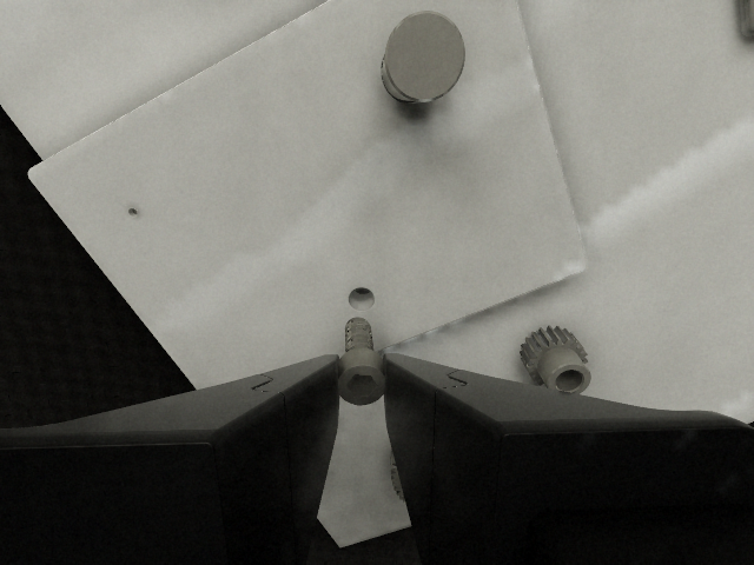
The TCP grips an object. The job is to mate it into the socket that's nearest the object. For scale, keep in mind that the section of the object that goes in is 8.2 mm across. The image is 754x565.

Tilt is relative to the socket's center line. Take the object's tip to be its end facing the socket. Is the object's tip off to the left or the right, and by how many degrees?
The left, 4°

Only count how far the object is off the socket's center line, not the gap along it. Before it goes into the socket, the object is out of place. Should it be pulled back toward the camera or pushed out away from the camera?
Pulled back
